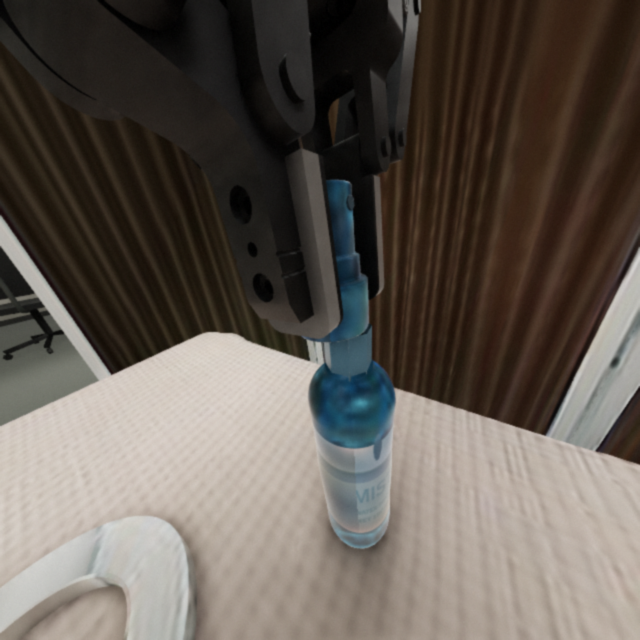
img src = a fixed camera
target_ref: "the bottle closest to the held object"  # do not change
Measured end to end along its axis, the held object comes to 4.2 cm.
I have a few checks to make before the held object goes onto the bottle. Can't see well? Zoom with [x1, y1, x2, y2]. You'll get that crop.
[270, 280, 400, 410]
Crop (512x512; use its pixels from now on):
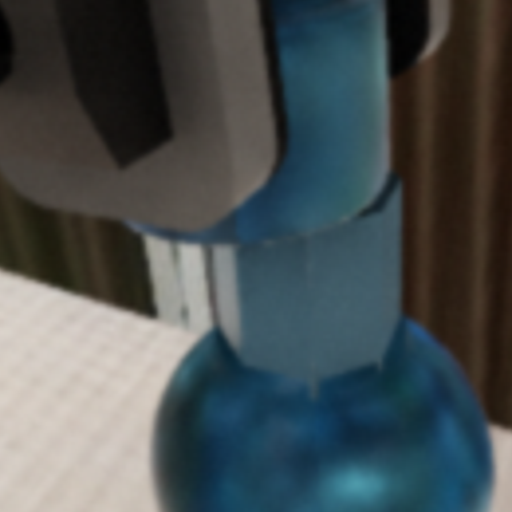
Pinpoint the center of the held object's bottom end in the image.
(245, 183)
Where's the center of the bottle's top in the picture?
(301, 180)
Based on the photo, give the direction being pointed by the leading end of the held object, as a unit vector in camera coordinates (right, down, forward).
[0.09, 0.92, 0.39]
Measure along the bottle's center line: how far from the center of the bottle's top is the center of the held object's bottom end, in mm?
3.8 mm
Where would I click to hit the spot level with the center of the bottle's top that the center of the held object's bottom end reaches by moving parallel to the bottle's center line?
(248, 220)
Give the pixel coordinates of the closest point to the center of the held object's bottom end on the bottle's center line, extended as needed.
(299, 145)
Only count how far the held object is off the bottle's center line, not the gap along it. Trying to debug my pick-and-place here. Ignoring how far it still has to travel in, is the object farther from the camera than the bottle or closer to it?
Closer
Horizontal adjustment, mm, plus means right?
5.2 mm
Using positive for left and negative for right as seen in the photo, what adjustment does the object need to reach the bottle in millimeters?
-5.2 mm
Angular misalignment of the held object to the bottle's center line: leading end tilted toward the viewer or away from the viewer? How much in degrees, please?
toward, 1°
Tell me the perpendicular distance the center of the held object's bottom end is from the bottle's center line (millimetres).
9.1 mm
